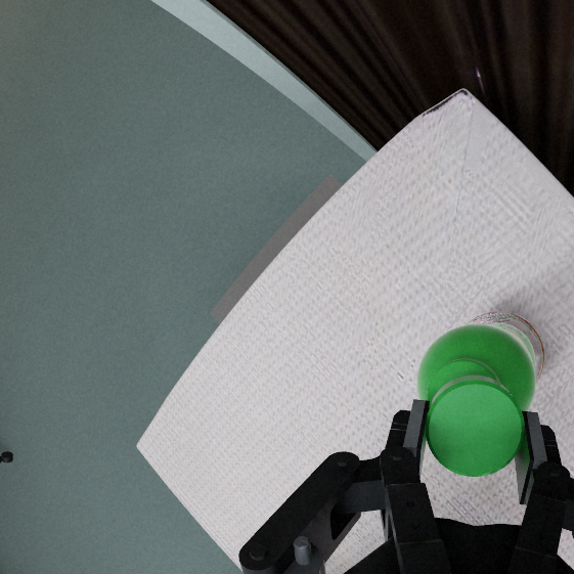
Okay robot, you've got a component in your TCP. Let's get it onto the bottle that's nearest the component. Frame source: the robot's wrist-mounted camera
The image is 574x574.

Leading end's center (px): (473,421)
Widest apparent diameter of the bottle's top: 74 px
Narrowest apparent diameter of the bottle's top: 71 px
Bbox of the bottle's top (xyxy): [426, 361, 499, 433]
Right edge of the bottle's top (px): (499,398)
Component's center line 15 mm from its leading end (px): (475,428)

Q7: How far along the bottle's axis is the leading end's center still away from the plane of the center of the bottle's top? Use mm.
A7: Hard to tell when looking along the axis: about 0 to 21 mm. A side view would help.
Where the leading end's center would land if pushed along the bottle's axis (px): (476,416)

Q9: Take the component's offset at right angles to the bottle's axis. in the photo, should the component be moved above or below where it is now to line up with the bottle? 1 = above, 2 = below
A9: 1

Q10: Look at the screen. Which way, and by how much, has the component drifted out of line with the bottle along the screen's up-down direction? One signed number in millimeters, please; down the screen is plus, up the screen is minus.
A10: +8.3 mm

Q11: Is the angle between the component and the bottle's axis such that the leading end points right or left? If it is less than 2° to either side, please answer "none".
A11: Left

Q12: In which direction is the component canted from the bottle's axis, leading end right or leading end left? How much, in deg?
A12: Left, 9°
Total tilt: 9°
